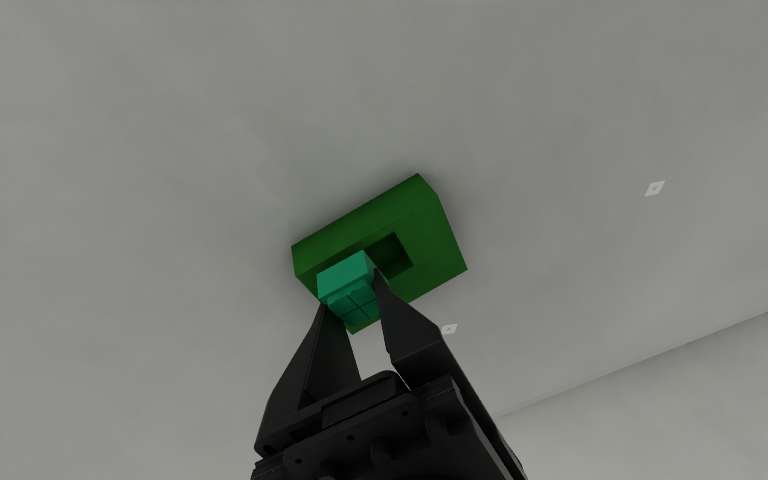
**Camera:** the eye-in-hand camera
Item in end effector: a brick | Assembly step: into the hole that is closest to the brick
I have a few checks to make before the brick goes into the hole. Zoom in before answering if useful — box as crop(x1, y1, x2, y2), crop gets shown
crop(250, 200, 510, 460)
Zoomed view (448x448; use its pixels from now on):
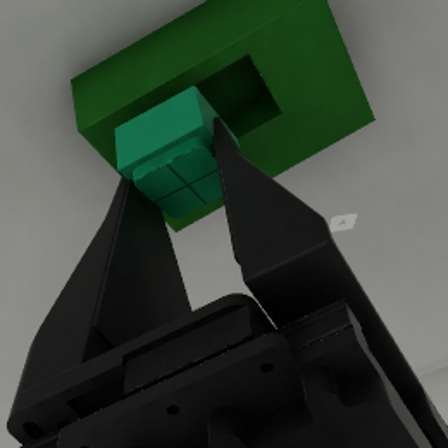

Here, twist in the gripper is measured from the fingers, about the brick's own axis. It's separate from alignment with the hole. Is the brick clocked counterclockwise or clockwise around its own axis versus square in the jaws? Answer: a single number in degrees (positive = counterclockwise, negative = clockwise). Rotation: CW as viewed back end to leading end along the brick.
1

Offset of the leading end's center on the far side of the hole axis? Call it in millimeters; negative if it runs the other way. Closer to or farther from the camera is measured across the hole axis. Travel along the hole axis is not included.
-7.6

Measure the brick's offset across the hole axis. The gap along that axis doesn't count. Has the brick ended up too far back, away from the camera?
No

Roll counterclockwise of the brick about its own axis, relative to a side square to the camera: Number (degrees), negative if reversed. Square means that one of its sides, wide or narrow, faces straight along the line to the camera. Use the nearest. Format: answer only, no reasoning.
23
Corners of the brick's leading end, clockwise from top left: (114,128), (194,84), (236,137), (163,176)
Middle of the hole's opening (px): (226,107)
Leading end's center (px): (177,133)

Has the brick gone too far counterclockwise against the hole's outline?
Yes

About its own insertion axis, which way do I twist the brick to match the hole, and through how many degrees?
Clockwise, through 3 degrees.
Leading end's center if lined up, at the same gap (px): (235,126)

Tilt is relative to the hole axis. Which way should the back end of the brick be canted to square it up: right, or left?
It should be canted right.

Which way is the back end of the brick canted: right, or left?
It's canted left.
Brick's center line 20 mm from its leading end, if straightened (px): (191,172)
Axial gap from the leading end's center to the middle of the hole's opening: 11.1 mm
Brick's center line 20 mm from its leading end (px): (185,175)

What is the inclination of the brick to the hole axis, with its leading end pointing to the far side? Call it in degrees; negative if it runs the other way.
-1
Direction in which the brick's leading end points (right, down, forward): [-0.20, -0.61, 0.76]
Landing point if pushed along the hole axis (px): (171,113)
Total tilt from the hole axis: 6°
